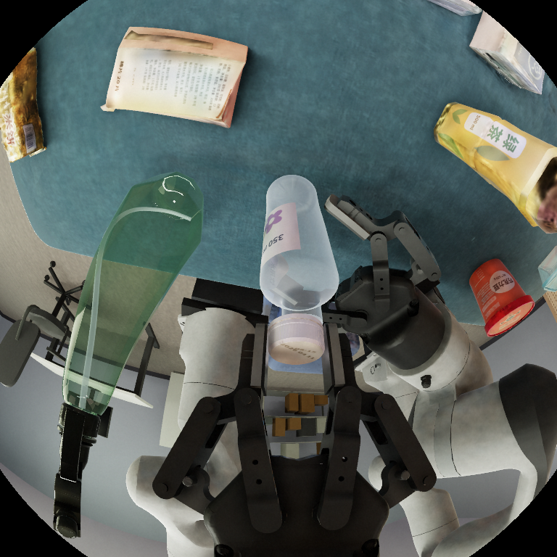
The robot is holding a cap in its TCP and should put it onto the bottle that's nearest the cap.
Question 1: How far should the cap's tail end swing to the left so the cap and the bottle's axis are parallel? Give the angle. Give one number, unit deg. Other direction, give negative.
0
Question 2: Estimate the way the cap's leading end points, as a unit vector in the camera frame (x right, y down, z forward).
[0.02, -0.71, 0.71]
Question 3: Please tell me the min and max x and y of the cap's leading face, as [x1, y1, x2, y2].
[268, 313, 322, 342]
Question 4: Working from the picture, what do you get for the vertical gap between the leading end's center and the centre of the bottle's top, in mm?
3.3 mm
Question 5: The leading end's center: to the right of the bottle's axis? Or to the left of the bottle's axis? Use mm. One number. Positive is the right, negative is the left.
-4.3
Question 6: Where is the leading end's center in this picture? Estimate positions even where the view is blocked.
x=295, y=329
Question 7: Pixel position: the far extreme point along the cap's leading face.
x=296, y=342
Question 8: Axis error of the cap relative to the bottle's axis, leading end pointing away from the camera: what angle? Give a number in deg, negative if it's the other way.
4
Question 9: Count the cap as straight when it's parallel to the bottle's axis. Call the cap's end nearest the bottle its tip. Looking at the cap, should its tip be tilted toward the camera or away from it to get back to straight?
toward
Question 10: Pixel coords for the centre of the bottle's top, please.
x=302, y=324
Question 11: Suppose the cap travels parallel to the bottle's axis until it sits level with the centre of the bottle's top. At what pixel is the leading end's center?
x=295, y=324
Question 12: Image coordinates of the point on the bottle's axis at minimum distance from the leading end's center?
x=302, y=329
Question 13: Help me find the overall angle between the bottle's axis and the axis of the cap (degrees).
4°
